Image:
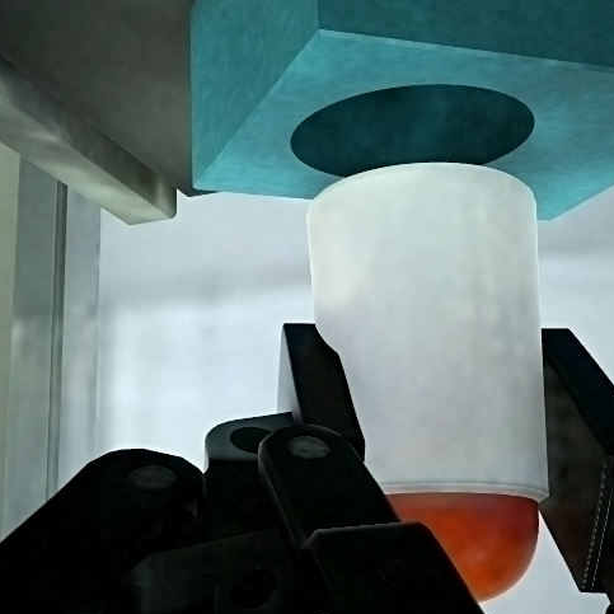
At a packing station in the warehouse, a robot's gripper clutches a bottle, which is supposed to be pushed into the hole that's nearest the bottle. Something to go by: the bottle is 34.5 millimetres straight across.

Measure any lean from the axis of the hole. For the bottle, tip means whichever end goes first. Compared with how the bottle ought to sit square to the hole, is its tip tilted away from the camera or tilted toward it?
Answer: Away from the camera
